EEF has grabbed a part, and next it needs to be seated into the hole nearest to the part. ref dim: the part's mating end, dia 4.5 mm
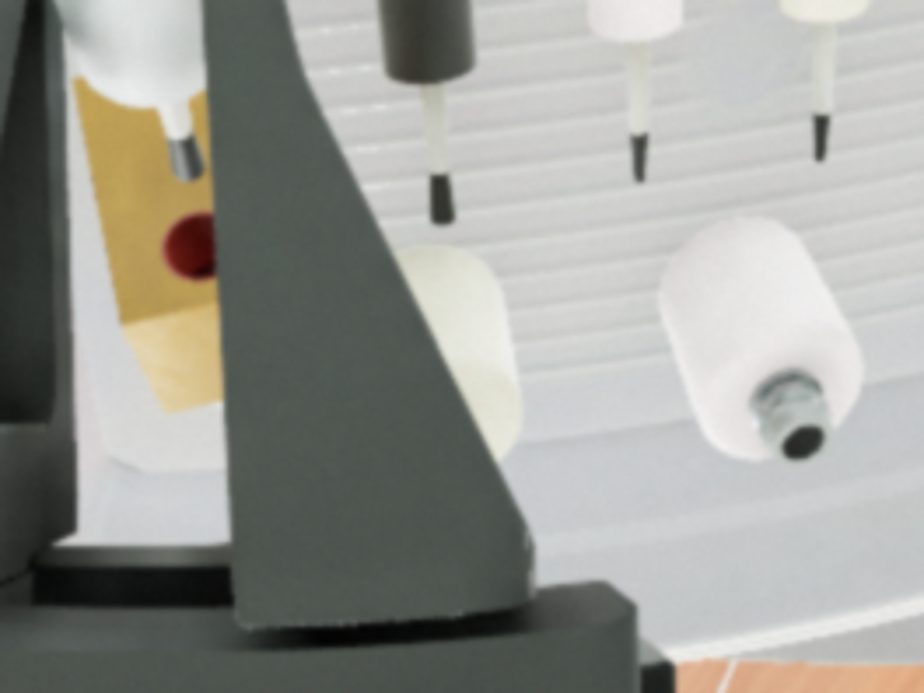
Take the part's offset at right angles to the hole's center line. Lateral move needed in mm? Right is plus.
-1.8 mm
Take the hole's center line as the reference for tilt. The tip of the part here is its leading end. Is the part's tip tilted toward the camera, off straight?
No.
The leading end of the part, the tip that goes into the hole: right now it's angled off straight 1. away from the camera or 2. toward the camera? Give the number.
1
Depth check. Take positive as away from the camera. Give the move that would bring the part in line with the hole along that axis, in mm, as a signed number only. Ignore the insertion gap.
-2.5
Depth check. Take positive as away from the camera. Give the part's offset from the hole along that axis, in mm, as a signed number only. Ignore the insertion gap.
+2.5
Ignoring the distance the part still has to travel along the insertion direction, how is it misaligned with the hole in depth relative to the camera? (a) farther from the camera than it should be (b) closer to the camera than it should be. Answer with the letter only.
a
